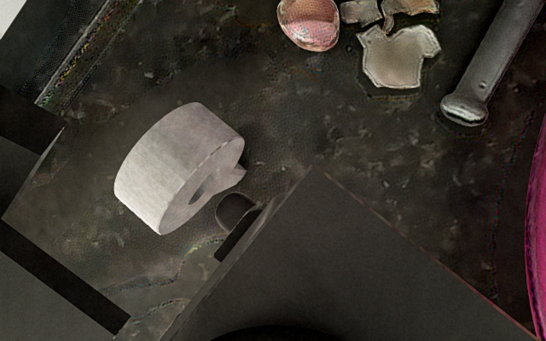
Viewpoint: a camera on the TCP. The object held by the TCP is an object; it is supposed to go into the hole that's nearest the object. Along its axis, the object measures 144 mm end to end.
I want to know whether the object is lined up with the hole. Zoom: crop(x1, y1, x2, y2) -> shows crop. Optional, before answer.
crop(180, 150, 280, 250)
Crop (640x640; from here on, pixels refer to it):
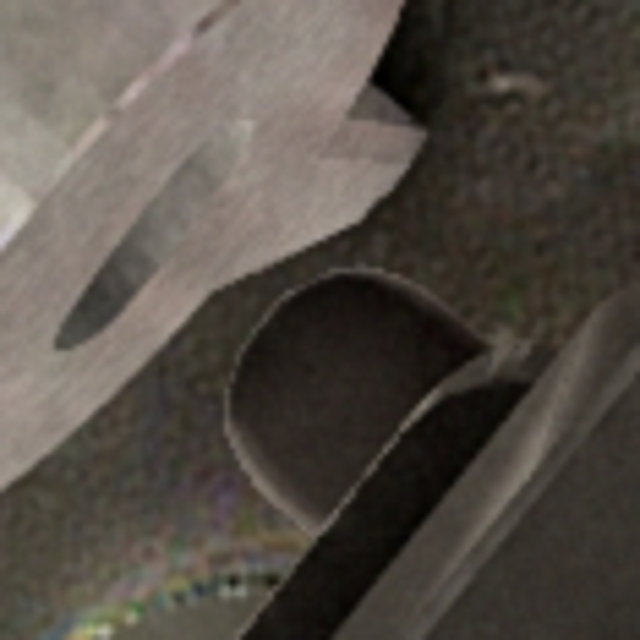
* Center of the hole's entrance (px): [155, 235]
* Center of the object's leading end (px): [267, 323]
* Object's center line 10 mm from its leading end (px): [368, 411]
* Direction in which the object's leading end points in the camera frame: [-0.76, -0.63, 0.14]
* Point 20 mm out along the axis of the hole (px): [363, 412]
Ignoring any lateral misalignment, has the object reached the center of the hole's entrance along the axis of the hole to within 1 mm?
No
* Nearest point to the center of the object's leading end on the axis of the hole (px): [255, 320]
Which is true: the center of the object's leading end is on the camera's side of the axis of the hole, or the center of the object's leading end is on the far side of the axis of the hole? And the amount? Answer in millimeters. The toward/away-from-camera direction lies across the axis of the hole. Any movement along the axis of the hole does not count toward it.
Far side, 4.5 mm
